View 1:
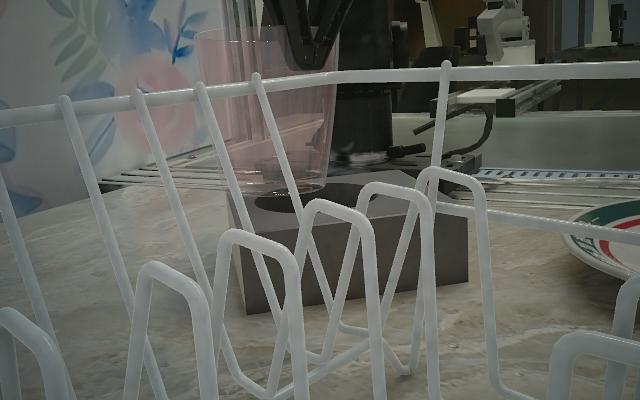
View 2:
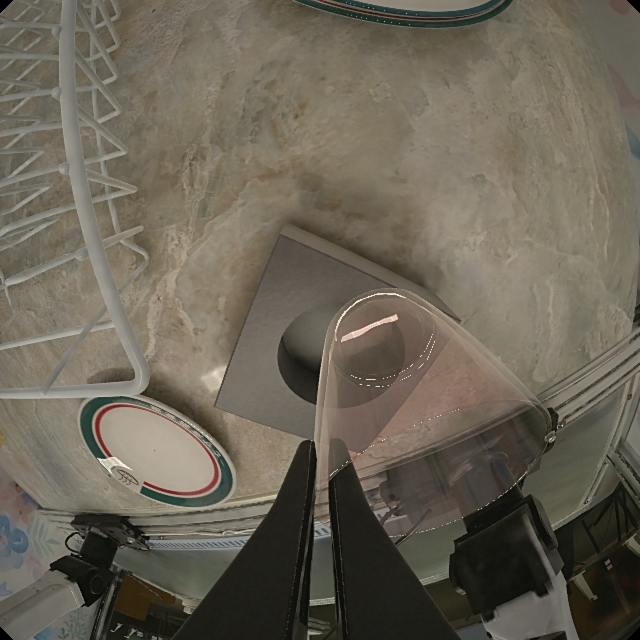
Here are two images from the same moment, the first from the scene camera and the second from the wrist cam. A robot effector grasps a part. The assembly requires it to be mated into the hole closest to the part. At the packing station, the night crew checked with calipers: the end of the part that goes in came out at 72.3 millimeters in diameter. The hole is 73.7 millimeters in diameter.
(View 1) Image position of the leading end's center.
[274, 189]
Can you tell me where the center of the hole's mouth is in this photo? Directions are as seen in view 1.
[316, 196]
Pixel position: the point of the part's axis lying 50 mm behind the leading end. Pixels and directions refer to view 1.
[270, 105]
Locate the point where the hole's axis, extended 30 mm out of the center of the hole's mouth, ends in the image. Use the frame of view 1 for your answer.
[312, 146]
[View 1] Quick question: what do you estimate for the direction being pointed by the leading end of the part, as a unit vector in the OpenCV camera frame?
[0.04, 0.99, 0.16]
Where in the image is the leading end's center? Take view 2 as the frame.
[381, 339]
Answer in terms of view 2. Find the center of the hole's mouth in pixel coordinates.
[342, 360]
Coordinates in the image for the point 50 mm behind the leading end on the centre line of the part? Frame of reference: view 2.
[409, 405]
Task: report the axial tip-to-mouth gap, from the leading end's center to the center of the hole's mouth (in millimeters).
4.5 mm
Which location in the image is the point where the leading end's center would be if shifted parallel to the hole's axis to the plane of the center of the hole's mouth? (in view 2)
[380, 335]
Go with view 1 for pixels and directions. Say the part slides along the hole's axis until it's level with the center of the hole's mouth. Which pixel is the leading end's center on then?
[275, 196]
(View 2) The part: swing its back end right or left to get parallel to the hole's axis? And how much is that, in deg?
left, 1°
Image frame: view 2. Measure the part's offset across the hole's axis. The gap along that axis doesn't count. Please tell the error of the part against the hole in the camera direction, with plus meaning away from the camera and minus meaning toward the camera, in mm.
-9.1 mm
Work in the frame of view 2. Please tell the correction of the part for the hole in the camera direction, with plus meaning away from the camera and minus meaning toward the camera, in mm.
+9.1 mm
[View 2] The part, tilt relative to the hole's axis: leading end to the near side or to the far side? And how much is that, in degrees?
near side, 5°
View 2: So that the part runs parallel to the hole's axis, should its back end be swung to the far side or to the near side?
near side
